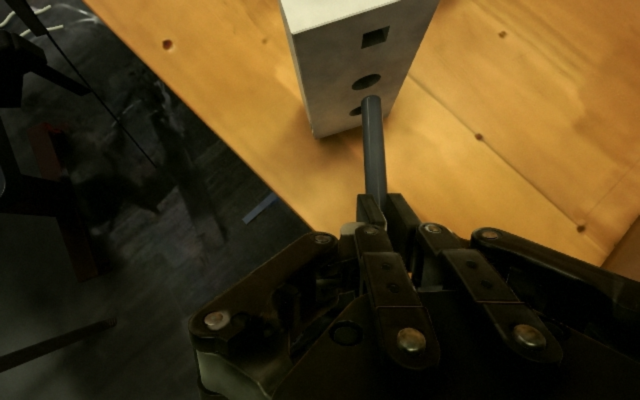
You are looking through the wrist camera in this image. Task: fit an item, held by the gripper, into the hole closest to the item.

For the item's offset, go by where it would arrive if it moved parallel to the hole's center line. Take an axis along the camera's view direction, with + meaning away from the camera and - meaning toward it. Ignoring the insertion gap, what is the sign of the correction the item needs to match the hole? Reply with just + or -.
+

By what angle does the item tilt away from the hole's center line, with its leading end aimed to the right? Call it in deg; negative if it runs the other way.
+13

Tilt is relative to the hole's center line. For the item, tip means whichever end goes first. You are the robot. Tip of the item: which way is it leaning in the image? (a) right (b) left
a

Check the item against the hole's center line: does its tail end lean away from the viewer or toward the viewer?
toward

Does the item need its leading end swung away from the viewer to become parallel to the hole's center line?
no
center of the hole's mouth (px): [366, 82]
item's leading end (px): [371, 98]
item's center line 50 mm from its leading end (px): [376, 185]
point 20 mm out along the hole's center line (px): [377, 114]
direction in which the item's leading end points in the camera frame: [-0.02, -0.97, 0.25]
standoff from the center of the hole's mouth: 11.3 mm
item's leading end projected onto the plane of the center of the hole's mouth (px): [364, 80]
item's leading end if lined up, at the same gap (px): [372, 100]
